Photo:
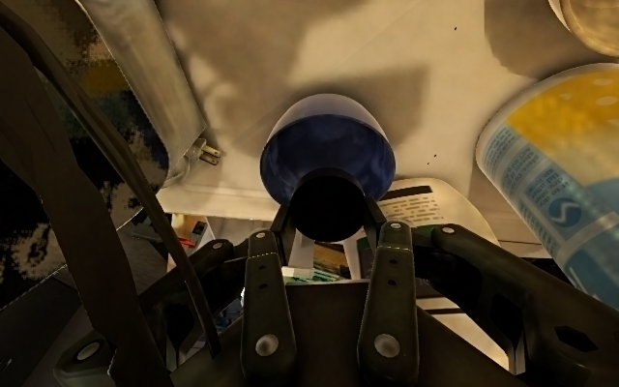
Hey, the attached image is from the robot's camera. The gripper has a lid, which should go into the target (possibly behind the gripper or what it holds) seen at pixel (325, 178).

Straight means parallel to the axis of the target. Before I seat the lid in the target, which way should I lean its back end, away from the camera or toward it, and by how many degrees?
Away from the camera, by 18 degrees.

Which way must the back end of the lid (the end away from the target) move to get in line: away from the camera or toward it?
Away from the camera

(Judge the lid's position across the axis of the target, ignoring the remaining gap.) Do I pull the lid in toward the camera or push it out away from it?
Push it out away from the camera, 5.5 mm.

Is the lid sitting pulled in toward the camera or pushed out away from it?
Pulled in toward the camera, 5.5 mm.

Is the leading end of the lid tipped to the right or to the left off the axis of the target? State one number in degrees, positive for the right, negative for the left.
0
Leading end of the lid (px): [327, 200]
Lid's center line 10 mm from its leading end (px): [327, 208]
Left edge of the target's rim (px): [262, 179]
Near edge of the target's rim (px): [325, 116]
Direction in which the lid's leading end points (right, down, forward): [0.07, -0.45, 0.89]
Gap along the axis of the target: 30.0 mm
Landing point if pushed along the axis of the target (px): [327, 172]
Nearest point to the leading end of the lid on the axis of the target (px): [326, 206]
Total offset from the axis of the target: 5.6 mm
